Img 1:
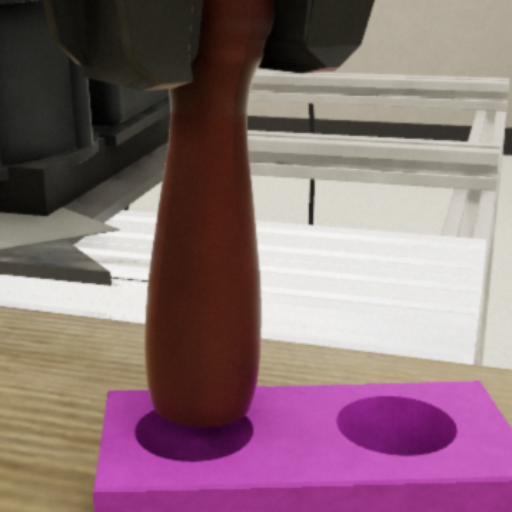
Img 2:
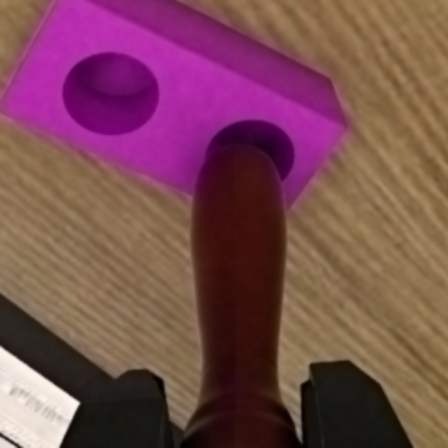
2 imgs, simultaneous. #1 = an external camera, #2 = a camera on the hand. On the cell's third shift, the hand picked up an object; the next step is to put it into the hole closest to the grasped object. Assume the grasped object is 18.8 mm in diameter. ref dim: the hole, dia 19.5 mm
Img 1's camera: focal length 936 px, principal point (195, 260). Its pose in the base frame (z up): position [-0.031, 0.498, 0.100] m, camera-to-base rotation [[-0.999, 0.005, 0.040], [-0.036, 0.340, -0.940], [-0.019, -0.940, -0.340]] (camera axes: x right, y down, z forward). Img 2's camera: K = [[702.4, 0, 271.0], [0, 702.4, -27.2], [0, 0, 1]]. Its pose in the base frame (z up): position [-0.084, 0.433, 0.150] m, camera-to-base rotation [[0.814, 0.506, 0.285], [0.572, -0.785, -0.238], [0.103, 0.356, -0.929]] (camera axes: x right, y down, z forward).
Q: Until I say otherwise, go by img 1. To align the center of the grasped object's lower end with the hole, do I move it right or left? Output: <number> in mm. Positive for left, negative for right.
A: 1
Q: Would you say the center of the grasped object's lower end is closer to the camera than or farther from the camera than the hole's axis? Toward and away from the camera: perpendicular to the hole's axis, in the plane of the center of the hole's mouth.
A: Farther
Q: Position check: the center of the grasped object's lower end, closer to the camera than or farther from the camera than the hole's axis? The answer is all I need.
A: Farther
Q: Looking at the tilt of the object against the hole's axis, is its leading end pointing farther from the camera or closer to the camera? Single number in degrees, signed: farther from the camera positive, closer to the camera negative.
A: -2
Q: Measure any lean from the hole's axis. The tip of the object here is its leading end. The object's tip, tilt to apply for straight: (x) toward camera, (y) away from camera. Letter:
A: y
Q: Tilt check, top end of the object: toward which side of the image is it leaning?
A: Right
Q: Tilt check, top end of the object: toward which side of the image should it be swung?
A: Left
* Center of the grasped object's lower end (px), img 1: (201, 405)
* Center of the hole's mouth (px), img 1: (194, 429)
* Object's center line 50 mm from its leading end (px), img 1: (209, 103)
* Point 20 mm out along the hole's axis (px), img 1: (191, 317)
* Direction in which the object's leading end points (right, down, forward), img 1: [-0.02, 0.95, 0.30]
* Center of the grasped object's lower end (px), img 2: (238, 174)
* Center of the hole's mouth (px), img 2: (250, 158)
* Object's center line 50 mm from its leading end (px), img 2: (239, 388)
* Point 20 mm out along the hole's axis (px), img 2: (257, 221)
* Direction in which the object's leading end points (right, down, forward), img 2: [-0.05, -0.37, 0.93]
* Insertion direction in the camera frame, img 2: [-0.10, -0.36, 0.93]
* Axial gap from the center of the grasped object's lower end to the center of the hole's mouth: 3 mm
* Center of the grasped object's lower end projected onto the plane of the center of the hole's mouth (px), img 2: (237, 166)
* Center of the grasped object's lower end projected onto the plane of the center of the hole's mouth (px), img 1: (201, 419)
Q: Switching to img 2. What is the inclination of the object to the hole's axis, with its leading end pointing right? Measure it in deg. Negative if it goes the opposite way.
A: 3
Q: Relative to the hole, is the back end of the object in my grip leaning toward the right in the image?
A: No
